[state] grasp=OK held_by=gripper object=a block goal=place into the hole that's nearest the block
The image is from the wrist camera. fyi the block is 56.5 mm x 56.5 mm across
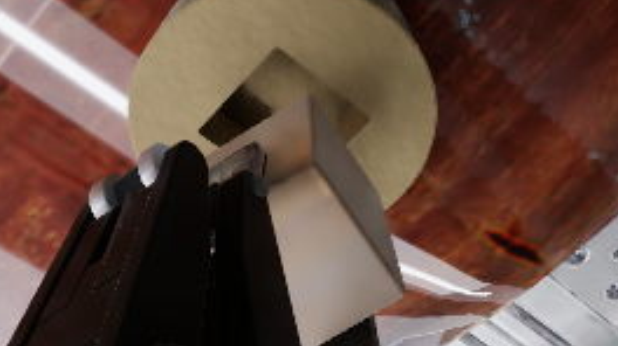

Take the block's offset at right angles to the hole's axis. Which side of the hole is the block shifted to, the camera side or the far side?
The far side, 8.8 mm.
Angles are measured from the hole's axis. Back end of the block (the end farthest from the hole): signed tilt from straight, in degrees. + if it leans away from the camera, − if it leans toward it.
-9°
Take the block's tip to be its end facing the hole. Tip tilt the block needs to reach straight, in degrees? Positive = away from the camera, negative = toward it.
-9°
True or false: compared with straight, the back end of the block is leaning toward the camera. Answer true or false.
true
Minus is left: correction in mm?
-3.2 mm
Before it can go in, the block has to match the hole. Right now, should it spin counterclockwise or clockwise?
counterclockwise
